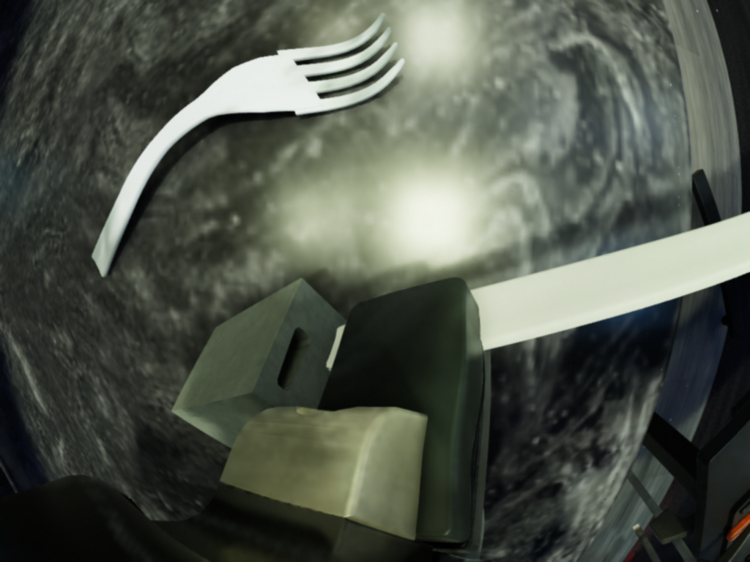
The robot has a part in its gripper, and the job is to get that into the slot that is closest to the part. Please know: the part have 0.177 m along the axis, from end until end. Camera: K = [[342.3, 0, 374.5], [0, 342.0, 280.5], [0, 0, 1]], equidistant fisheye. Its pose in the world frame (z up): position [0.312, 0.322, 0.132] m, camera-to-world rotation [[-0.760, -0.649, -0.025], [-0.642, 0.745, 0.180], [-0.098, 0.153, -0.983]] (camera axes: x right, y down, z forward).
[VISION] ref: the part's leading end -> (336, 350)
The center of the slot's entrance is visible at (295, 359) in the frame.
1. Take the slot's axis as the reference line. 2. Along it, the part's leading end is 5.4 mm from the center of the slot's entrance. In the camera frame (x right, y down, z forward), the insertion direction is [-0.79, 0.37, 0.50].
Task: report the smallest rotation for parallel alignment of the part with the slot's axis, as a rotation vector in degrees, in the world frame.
[0, 3, 7]
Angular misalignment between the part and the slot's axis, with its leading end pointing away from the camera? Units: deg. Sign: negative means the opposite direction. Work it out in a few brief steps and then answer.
If it were straight, the part would be seen about 50° from end-on
It's seen about 53° from end-on
Its rear end leans 53 - 50 = 3° further from the camera, so its leading end points nearer to the camera
So: -3
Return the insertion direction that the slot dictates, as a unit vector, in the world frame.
[0.35, 0.87, -0.36]
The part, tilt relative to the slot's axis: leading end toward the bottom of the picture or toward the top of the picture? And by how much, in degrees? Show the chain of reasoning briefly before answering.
Leading end at (336, 350)
50 mm back along its center line: (612, 287)
If it were straight, that would be at (603, 246)
The difference has a component of 42.6 px toward the bottom of the picture
At about 6.91 px/mm, that's 42.6 / 6.91 = 6.2 mm
Its rear end leans asin(6.2 / 50) = 7° that way, so its leading end points toward the top of the picture
So: 7° up
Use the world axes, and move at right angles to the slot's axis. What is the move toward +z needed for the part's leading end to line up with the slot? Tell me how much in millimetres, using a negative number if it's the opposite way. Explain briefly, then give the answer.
Move toward the bottom of the picture ≈ -0.9 mm, along [-0.86, 0.45, 0.25]
Move further from the camera ≈ -6.2 mm, along [-0.38, -0.22, -0.90]
z: -0.9 × 0.25 + -6.2 × -0.9 = 5.4 mm
So: 5.4
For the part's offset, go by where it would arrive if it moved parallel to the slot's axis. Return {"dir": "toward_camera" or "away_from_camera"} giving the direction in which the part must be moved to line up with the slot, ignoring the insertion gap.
{"dir": "toward_camera"}
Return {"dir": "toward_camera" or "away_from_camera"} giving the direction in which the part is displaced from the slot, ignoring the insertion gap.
{"dir": "away_from_camera"}
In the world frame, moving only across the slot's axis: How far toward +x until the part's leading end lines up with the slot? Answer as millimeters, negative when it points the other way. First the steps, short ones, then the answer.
Move toward the bottom of the picture ≈ -0.9 mm, along [-0.86, 0.45, 0.25]
Move further from the camera ≈ -6.2 mm, along [-0.38, -0.22, -0.90]
x: -0.9 × -0.86 + -6.2 × -0.38 = 3.1 mm
So: 3.1
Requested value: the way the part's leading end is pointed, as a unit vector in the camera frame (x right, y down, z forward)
[-0.85, 0.25, 0.46]
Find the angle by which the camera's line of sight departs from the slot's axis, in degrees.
43
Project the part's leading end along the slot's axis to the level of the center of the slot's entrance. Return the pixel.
(317, 356)
